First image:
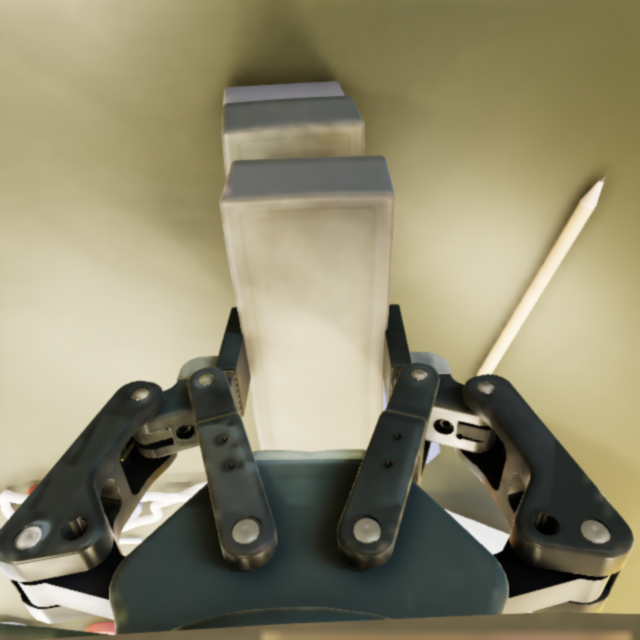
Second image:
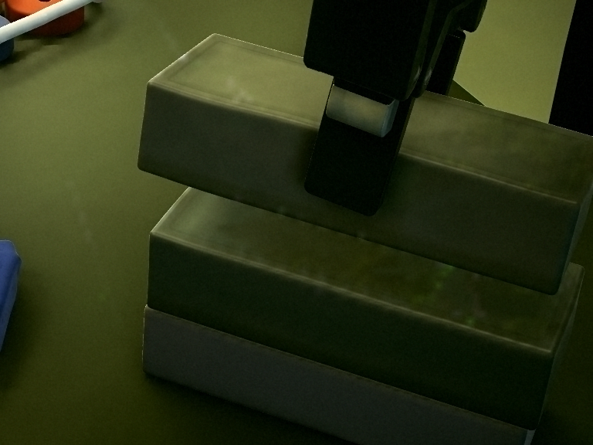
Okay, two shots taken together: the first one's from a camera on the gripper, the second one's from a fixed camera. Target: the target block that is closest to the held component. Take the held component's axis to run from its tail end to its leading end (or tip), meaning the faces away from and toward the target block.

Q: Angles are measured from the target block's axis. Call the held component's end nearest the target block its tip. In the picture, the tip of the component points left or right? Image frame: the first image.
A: right
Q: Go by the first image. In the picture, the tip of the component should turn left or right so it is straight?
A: left
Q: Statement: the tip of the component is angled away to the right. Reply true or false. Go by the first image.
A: true
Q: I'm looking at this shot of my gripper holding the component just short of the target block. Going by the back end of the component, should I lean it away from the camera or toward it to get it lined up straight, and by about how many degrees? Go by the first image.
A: Away from the camera, 2°
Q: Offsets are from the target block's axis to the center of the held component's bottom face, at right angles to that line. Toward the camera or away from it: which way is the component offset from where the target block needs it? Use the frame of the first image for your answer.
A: Away
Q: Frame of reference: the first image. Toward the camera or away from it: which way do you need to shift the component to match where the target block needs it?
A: Toward
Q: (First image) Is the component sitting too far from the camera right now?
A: Yes
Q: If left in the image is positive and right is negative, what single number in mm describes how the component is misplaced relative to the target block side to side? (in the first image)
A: -3.4 mm
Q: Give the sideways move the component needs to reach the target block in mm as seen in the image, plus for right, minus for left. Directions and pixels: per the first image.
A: -3.4 mm
